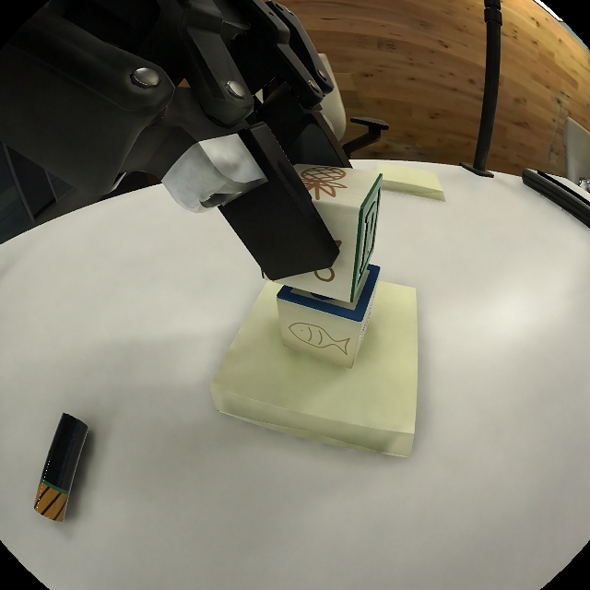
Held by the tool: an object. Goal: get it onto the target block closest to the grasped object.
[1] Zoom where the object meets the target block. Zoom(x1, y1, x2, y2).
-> zoom(210, 130, 440, 360)
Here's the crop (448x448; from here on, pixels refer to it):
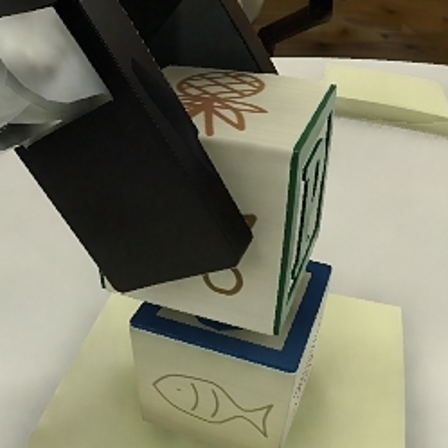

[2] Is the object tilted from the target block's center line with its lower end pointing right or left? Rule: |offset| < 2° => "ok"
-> ok

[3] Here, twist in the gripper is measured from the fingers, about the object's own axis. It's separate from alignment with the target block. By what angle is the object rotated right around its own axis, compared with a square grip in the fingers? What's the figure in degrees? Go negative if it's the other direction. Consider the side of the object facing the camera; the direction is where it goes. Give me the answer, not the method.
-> -0.1

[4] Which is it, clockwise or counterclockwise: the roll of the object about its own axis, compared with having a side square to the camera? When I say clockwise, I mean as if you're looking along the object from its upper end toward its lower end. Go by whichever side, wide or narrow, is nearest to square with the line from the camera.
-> Clockwise
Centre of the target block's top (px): (238, 291)
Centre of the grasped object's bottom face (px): (218, 259)
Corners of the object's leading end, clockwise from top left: (175, 203), (319, 233), (277, 339), (101, 291)
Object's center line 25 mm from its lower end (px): (218, 124)
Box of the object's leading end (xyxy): [101, 203, 319, 339]
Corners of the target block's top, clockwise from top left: (193, 232), (334, 265), (298, 372), (126, 322)
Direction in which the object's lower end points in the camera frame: [0.06, 0.72, 0.69]
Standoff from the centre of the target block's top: 6 mm
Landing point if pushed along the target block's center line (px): (217, 288)
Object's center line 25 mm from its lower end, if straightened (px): (219, 123)
